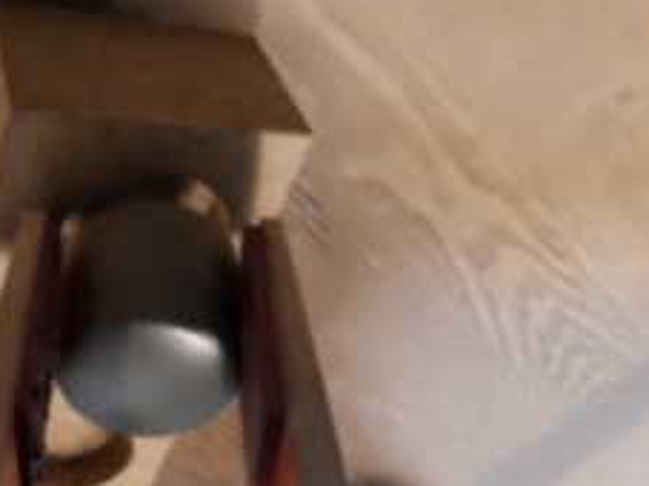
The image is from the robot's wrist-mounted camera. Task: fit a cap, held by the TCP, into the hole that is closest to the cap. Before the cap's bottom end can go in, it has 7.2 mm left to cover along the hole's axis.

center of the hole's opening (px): (143,242)
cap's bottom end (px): (151,269)
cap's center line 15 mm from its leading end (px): (149,330)
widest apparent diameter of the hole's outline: 175 px
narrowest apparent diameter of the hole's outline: 124 px
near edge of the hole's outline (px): (123,179)
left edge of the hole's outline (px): (59,268)
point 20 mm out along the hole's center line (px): (168,323)
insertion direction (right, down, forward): [-0.20, -0.62, 0.76]
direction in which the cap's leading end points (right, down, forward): [0.03, -0.60, 0.80]
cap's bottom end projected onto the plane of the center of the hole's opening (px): (142,242)
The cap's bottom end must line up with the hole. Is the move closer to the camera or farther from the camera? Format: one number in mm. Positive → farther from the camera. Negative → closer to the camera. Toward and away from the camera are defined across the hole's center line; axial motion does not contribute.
0
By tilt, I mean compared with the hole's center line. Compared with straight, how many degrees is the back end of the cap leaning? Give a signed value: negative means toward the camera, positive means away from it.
-5°
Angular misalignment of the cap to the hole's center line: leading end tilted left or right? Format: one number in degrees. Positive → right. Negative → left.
12
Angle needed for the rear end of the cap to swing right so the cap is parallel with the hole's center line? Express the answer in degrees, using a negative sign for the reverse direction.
12
